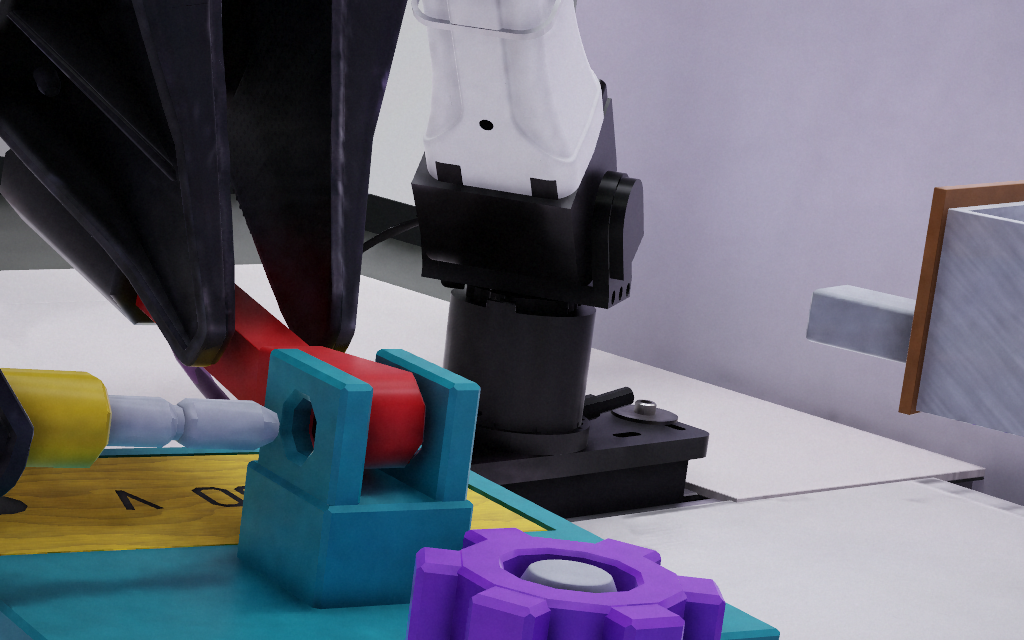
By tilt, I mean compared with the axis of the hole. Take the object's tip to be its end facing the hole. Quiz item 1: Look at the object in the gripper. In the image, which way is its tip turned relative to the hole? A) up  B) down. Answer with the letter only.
B
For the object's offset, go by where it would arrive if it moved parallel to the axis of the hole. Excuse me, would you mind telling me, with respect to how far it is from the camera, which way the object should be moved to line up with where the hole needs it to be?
Nearer the camera
